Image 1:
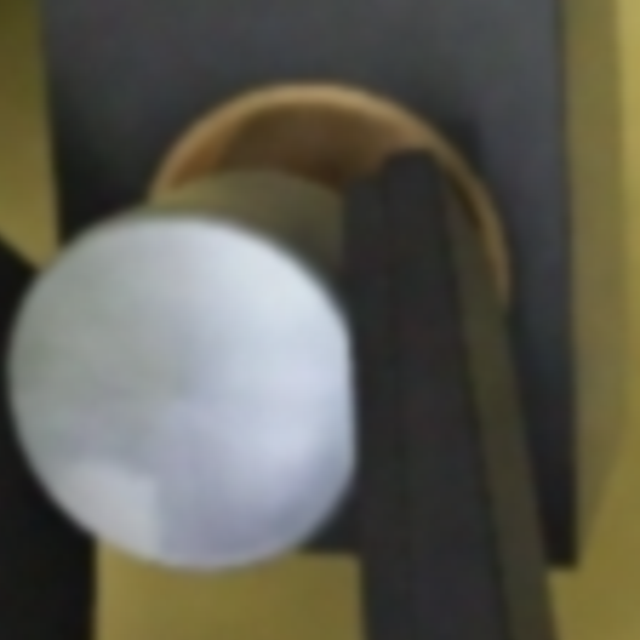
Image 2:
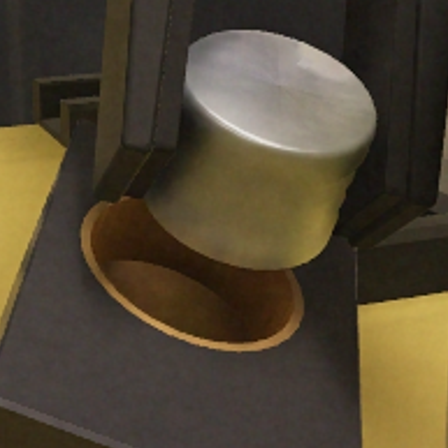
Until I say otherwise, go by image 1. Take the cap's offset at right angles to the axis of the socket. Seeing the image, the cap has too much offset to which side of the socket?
The left
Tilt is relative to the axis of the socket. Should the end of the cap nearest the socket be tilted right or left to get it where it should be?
right
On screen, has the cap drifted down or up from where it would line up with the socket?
Down
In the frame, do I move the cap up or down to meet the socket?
up
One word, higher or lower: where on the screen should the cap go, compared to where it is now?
higher
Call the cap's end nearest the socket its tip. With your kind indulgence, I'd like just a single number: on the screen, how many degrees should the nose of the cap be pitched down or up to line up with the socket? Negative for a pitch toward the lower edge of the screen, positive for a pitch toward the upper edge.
+6°
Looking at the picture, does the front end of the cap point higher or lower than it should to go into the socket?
lower
